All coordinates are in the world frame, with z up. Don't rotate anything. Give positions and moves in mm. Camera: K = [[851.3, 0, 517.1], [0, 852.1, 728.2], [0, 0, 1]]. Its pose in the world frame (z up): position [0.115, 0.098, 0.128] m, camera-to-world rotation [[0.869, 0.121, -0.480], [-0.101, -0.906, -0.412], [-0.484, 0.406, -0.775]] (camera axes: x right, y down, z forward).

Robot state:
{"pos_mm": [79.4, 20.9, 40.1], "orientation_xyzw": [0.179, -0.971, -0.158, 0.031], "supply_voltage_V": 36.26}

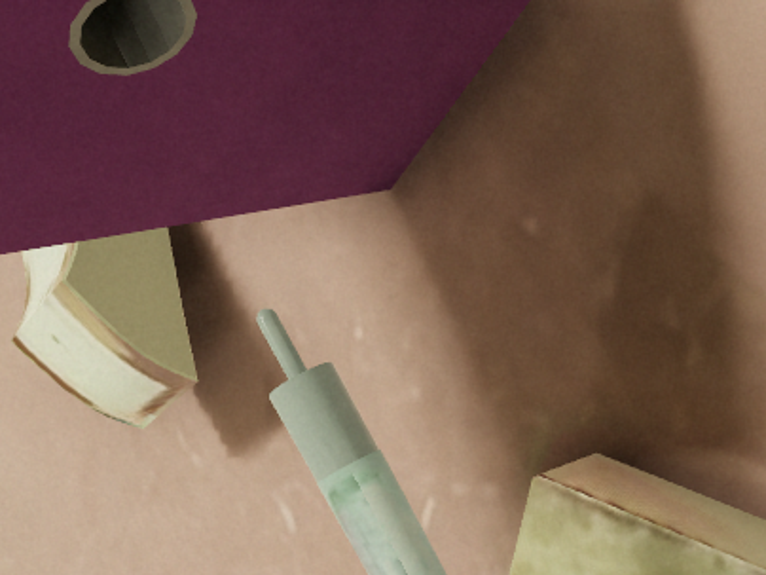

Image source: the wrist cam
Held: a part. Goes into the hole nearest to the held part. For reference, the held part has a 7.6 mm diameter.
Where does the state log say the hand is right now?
[79.4, 20.9, 40.1]
